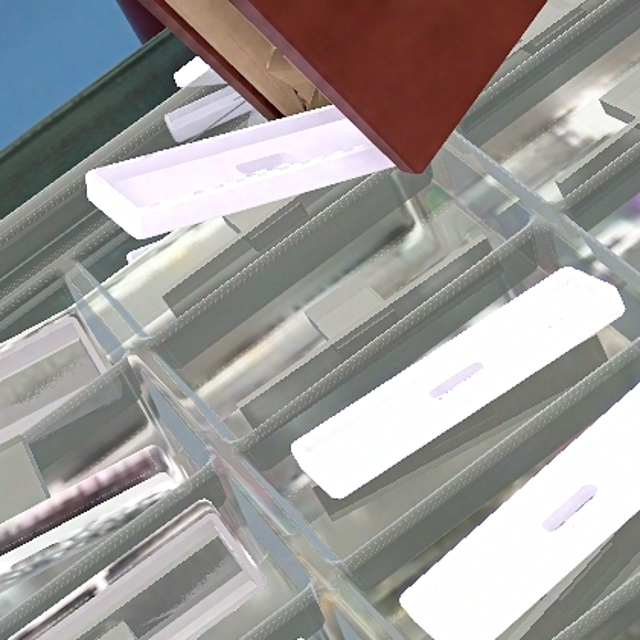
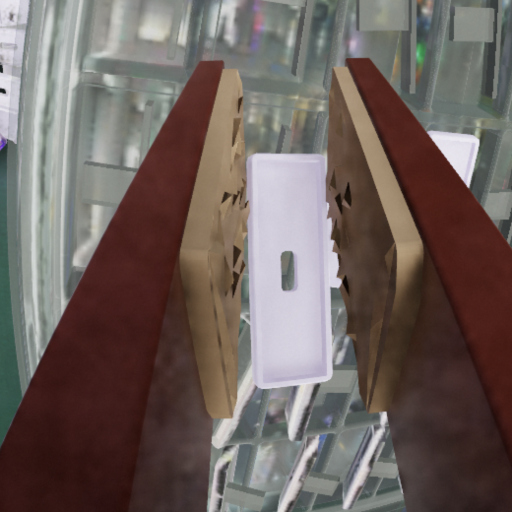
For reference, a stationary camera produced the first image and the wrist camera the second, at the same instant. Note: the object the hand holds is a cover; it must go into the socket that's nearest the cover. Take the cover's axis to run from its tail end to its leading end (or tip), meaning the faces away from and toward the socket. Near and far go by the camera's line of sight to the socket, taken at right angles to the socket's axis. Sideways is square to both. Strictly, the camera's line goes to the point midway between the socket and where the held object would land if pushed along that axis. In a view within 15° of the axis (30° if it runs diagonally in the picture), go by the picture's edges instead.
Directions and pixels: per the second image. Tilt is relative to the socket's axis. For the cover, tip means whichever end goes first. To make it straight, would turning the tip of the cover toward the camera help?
Yes
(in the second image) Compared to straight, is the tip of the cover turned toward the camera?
No
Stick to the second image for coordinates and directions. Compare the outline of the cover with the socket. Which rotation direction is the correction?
Clockwise
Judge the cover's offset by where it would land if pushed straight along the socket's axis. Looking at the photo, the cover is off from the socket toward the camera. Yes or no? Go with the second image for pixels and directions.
No
